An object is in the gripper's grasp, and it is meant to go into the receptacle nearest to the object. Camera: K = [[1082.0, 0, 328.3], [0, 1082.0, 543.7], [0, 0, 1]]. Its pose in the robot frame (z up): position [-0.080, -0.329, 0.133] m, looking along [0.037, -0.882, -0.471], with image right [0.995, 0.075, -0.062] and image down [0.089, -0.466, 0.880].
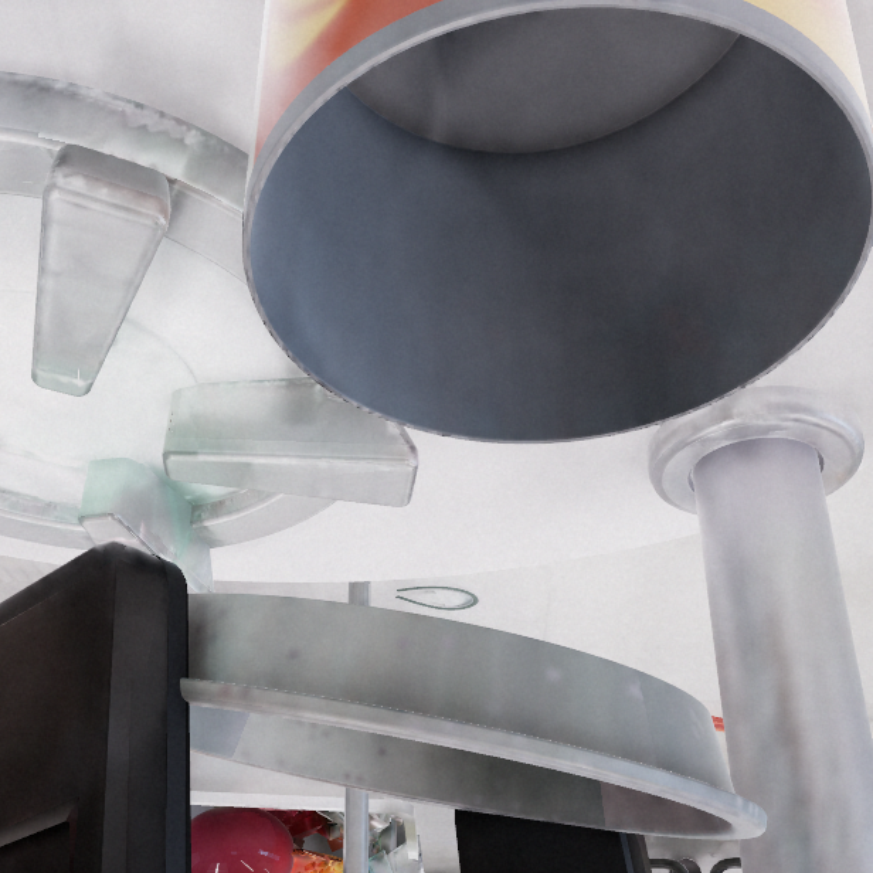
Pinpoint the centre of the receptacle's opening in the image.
(544, 275)
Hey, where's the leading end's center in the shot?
(406, 677)
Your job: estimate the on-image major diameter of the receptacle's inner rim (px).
621
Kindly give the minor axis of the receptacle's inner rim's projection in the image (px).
425
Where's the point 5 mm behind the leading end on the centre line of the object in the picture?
(398, 728)
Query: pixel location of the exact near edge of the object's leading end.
(370, 603)
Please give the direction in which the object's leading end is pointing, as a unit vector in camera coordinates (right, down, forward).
[0.18, -0.94, 0.27]
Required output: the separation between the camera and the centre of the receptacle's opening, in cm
11.6 cm
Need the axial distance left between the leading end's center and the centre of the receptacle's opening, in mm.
39.3
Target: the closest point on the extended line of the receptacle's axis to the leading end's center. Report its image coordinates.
(559, 627)
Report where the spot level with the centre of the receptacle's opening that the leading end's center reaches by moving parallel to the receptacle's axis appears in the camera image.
(416, 353)
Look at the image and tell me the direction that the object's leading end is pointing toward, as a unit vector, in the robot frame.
[0.11, 0.21, -0.97]
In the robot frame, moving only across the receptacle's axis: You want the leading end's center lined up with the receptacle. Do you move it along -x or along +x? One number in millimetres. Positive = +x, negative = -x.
11.2
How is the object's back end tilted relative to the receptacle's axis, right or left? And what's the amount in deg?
9 degrees left
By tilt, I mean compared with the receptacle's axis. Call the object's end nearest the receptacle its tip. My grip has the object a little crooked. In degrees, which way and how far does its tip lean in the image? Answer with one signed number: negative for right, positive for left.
-9°
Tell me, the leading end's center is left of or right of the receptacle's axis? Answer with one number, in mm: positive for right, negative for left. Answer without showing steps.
-13.8
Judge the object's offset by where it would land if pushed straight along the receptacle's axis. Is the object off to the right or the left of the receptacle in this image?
The left
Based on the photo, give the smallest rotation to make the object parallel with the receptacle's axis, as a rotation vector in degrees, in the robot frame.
[-12, 6, 0]
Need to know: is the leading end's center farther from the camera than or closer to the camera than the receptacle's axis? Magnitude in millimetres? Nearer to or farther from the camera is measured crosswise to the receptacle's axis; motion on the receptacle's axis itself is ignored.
12.0 mm farther
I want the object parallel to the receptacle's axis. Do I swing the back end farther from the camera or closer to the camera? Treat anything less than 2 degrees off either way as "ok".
Closer
